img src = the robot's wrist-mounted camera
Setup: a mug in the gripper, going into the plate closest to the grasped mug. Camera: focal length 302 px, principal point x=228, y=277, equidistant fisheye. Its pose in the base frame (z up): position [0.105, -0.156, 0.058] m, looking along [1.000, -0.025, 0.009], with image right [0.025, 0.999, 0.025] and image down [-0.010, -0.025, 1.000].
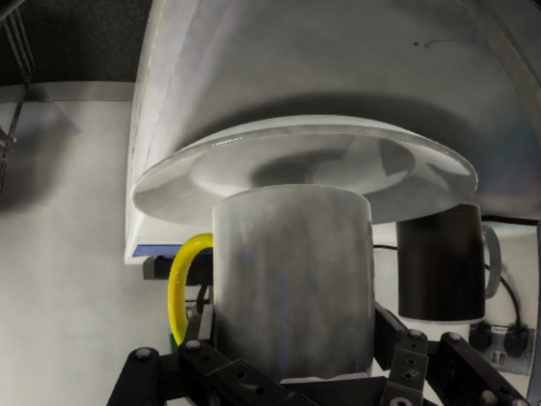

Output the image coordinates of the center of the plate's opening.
x=305, y=206
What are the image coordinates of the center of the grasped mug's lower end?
x=291, y=207
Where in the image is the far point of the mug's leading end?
x=293, y=222
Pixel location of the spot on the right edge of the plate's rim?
x=452, y=206
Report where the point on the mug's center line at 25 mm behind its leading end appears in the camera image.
x=293, y=255
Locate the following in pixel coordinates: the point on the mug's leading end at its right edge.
x=367, y=205
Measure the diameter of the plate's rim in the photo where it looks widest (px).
336
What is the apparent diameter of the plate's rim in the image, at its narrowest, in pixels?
94
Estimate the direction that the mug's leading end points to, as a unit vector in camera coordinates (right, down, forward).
[-0.02, -1.00, 0.02]
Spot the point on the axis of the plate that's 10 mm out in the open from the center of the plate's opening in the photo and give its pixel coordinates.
x=306, y=223
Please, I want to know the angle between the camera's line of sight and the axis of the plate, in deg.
77
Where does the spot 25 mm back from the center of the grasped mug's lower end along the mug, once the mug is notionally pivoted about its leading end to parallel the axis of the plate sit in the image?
x=293, y=255
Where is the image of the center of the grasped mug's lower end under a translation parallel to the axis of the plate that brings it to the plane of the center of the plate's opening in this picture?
x=290, y=200
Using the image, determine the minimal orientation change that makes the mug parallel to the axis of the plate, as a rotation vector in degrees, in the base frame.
[0, 2, 0]
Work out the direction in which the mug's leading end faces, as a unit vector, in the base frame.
[0.03, 0.01, -1.00]
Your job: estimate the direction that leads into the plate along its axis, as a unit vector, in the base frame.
[0.00, 0.00, -1.00]
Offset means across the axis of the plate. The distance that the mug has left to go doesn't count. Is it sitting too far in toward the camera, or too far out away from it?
Too far in toward the camera
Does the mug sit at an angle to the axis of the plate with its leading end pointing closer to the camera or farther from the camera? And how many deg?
2° farther
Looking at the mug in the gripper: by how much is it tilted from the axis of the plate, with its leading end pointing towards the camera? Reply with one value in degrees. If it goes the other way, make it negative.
-2
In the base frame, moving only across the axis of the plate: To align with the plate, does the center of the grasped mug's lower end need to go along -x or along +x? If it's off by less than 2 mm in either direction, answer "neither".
+x
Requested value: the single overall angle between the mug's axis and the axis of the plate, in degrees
2
